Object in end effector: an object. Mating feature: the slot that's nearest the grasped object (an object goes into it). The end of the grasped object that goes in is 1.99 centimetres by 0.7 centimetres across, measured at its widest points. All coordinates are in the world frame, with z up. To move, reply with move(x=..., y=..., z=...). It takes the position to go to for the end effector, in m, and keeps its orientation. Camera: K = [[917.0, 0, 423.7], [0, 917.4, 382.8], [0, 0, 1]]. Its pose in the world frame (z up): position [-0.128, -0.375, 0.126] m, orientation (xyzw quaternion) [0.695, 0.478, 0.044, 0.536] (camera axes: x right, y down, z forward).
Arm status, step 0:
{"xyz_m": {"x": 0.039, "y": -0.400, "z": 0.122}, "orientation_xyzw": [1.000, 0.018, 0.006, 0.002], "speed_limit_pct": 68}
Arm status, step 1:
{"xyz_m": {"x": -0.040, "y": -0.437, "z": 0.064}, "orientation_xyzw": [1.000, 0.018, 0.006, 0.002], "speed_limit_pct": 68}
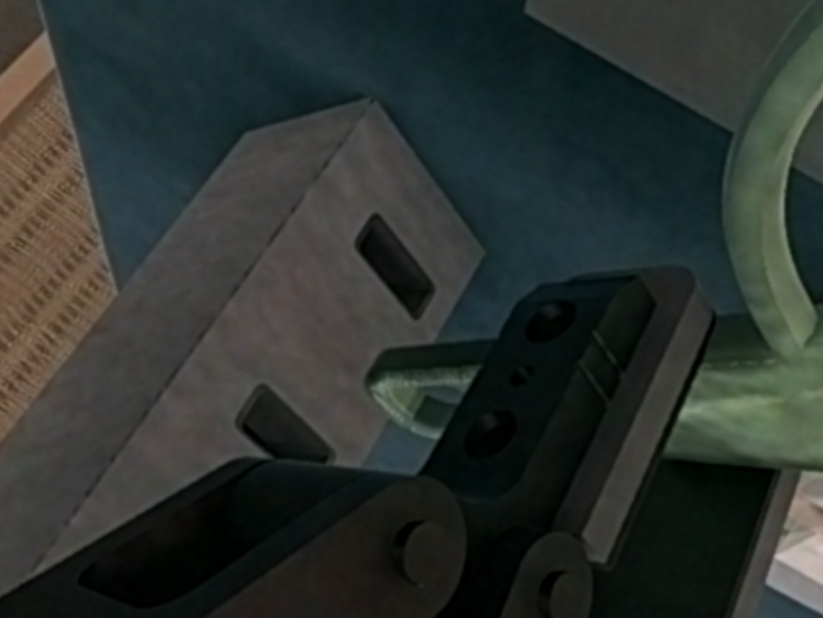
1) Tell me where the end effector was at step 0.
{"x": 0.039, "y": -0.400, "z": 0.122}
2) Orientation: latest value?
[1.000, 0.018, 0.006, 0.002]
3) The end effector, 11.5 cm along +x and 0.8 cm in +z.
move(x=0.075, y=-0.437, z=0.072)
